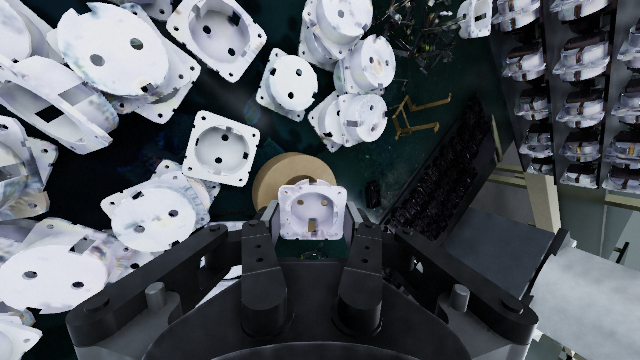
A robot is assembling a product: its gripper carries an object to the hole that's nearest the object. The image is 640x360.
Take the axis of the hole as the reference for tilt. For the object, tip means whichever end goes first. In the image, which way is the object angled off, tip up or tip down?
Tip up
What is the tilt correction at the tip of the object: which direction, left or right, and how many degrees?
Left, 26.0°
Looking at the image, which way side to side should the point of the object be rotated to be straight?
Left
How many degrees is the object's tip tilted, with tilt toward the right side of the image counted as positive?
26.0°
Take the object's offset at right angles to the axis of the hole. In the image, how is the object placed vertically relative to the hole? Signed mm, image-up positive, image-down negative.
+4 mm
